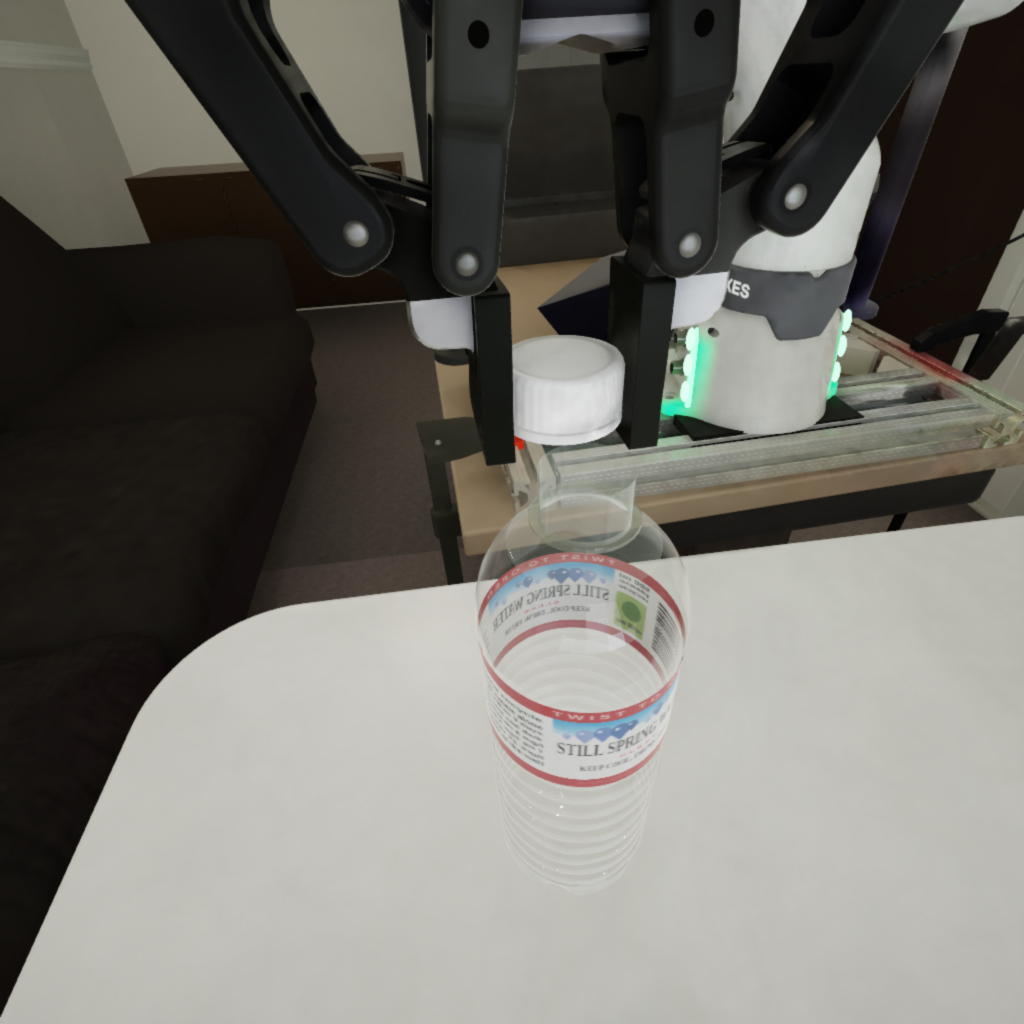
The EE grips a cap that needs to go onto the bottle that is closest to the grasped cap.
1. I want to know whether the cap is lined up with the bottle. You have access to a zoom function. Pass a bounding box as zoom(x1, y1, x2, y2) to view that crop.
zoom(350, 270, 710, 630)
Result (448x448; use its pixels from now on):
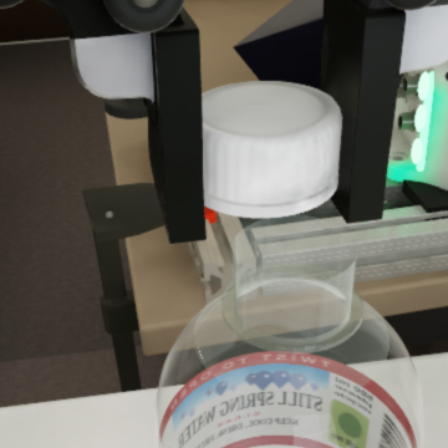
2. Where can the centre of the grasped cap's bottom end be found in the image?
(262, 179)
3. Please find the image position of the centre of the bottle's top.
(291, 301)
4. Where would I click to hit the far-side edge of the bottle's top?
(291, 260)
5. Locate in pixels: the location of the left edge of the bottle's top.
(221, 299)
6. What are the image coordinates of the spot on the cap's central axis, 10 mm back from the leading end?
(263, 131)
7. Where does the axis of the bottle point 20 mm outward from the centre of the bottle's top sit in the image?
(295, 219)
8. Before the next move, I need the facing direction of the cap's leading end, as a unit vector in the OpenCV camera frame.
[0.04, 0.78, 0.62]
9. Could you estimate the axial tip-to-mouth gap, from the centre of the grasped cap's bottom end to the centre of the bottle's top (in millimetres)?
26.4 mm
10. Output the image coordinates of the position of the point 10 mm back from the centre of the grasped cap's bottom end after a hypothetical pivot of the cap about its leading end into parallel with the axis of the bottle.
(262, 130)
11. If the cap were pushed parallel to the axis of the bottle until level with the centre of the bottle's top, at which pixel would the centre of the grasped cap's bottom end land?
(261, 289)
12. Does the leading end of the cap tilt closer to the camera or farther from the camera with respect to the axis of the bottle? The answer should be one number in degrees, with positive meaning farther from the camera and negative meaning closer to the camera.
0
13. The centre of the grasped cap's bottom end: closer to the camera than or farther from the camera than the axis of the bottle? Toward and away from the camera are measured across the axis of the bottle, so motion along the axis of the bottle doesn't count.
Farther
